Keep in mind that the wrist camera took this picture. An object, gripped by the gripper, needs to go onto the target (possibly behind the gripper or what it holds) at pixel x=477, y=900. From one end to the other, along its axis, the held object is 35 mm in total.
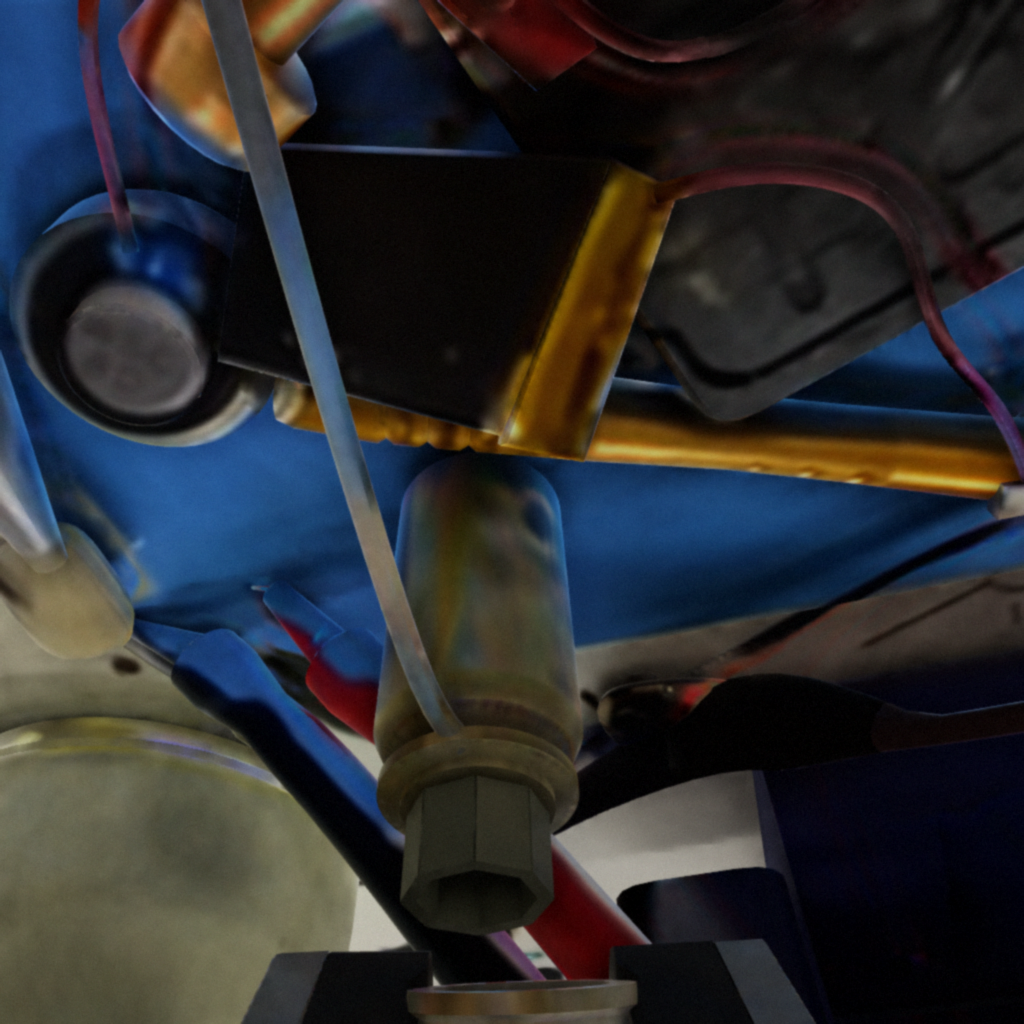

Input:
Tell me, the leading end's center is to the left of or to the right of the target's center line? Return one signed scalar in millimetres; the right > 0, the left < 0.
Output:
4
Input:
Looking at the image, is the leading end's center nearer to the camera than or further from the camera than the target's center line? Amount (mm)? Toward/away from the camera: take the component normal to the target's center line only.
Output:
further, 3 mm
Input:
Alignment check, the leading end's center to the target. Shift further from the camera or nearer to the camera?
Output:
nearer
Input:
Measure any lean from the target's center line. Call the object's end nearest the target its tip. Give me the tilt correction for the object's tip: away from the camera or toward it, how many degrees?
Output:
Away from the camera, 23.8°
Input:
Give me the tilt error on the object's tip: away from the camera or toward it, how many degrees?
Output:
Toward the camera, 23.8°
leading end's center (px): (521,985)
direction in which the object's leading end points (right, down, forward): [-0.03, -0.89, 0.45]
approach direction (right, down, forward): [-0.02, -0.63, 0.77]
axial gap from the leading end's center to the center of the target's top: 6 mm
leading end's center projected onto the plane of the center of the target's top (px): (519,913)
